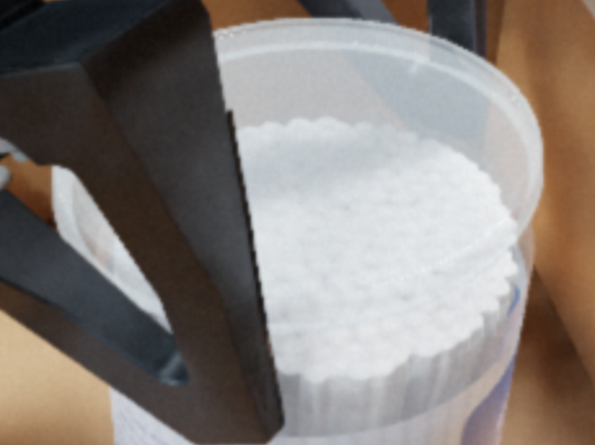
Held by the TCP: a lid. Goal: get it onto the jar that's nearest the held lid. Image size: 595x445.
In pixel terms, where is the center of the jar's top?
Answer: (328, 232)

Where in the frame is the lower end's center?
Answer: (313, 166)

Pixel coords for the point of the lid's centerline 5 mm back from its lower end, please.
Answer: (312, 144)

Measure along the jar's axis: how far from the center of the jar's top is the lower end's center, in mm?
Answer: 14.6 mm

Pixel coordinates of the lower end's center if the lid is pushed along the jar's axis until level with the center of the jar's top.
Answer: (311, 227)

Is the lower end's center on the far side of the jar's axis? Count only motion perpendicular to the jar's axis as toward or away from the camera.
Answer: yes

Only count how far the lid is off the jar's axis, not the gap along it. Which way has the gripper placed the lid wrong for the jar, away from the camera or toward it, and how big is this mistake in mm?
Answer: Away from the camera, 1.4 mm.

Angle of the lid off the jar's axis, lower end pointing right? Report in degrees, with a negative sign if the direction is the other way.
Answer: 4

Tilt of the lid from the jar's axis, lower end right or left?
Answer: right
